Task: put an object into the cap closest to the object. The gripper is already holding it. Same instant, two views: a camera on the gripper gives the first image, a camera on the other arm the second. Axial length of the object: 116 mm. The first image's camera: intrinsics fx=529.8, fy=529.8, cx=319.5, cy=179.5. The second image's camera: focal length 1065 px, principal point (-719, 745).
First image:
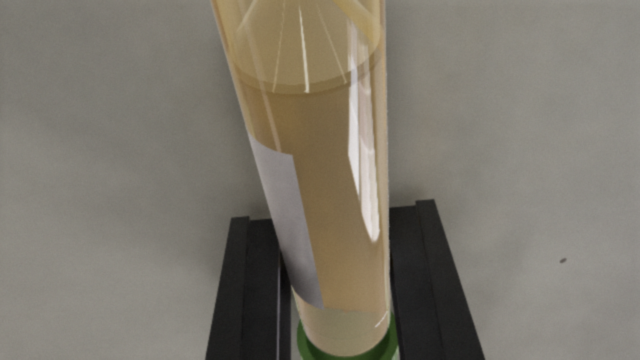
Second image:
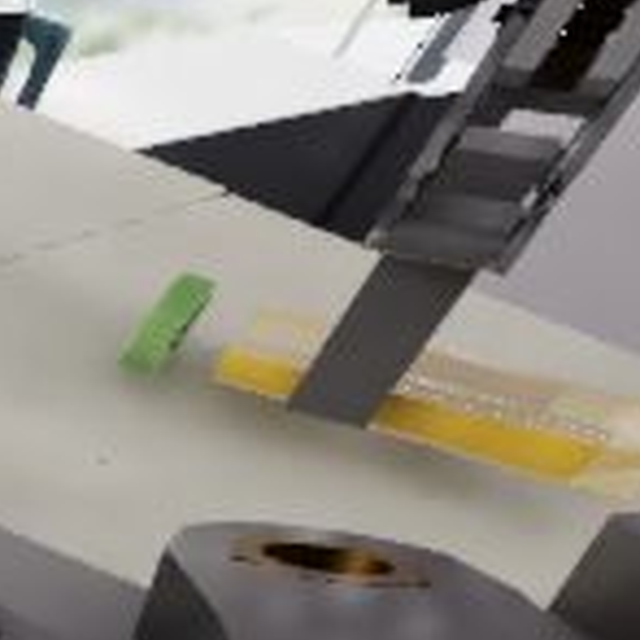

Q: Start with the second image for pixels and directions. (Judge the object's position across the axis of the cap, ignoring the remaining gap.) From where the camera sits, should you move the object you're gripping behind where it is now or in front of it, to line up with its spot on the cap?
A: Behind
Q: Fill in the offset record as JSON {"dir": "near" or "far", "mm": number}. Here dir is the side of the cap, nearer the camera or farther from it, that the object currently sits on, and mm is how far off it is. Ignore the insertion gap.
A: {"dir": "near", "mm": 1}
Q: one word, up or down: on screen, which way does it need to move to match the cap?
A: down
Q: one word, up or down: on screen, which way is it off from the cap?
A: up
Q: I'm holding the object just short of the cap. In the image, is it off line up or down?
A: up
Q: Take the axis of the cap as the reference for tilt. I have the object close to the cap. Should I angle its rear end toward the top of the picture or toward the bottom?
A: Bottom
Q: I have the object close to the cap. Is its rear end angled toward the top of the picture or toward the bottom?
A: Top
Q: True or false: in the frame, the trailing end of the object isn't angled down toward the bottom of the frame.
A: True
